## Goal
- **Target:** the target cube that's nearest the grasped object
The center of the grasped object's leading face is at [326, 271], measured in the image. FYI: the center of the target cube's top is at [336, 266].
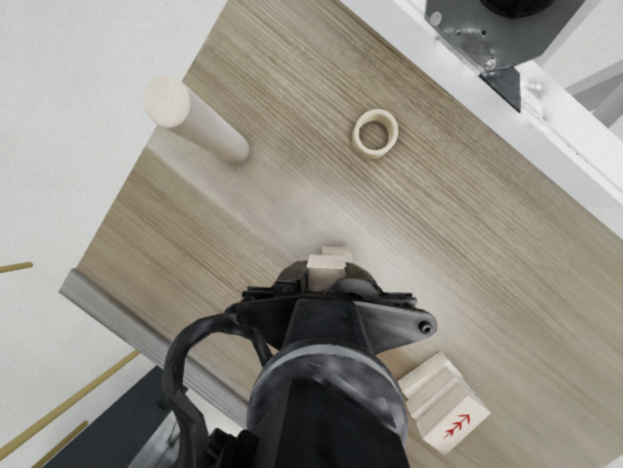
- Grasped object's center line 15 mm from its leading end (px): [326, 278]
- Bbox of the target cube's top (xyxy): [321, 251, 352, 282]
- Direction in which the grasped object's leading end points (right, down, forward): [0.08, -0.20, 0.98]
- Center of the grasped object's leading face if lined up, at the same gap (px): [338, 273]
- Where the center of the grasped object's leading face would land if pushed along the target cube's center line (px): [325, 265]
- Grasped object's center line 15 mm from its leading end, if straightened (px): [326, 277]
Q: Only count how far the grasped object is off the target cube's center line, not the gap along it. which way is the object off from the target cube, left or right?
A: left
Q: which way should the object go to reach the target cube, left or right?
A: right
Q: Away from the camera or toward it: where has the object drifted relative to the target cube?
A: Toward it
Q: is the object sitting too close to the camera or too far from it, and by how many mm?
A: too close to the camera, 3 mm
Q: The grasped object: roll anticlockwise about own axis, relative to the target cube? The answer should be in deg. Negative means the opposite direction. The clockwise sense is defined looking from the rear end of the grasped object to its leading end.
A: 0
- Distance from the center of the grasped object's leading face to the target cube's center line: 10 mm
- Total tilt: 5 deg
